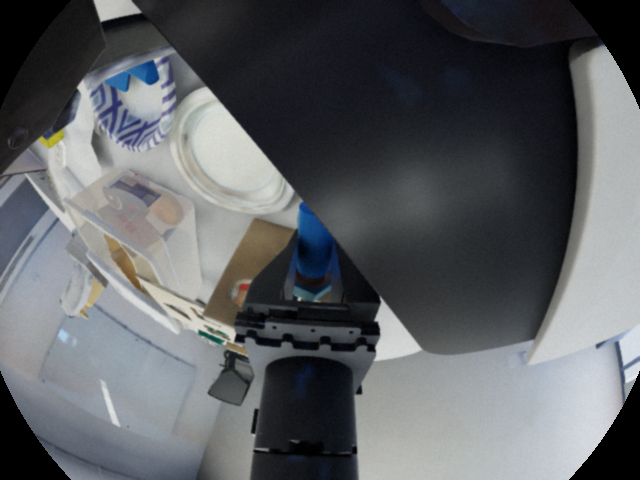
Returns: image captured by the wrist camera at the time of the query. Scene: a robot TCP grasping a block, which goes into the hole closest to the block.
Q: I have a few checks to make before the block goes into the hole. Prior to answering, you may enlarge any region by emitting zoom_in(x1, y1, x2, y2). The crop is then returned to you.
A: zoom_in(250, 190, 360, 300)
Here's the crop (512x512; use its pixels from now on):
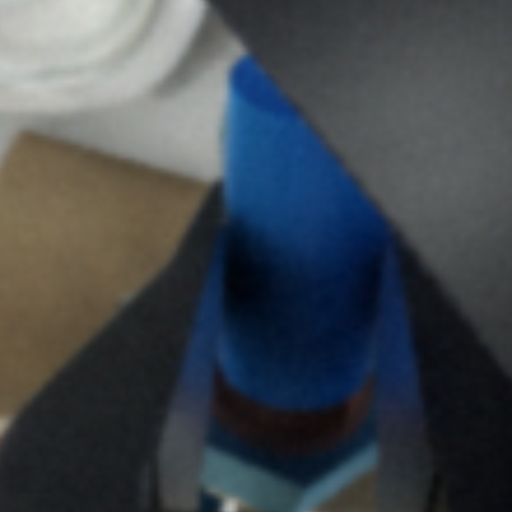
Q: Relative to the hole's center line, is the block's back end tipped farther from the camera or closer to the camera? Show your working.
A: If it were straight, the block would be seen about 34° from end-on
It's seen about 49° from end-on
Its back end leans 49 - 34 = 15° farther from the camera, so its leading end points closer to the camera
Answer: Farther
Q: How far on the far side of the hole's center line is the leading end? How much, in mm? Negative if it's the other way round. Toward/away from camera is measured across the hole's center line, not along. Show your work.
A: Leading end at (295, 358), hole at (285, 373)
Gap along the axis ≈ 8.7 mm
Pushed straight in, it lands at (285, 381)
Its miss has a component of 7.4 px closer to the camera
Scale that way ≈ 4.2 px/mm
Offset = 7.4 / 4.2 = 1.8 mm
Answer: -1.8
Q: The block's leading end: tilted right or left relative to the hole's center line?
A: Right
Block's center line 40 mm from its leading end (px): (310, 182)
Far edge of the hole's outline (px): (308, 315)
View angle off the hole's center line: 33°
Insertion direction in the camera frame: [-0.23, 0.61, 0.76]
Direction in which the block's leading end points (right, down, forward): [-0.08, 0.82, 0.56]
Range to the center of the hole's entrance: 22.2 cm
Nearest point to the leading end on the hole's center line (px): (294, 350)
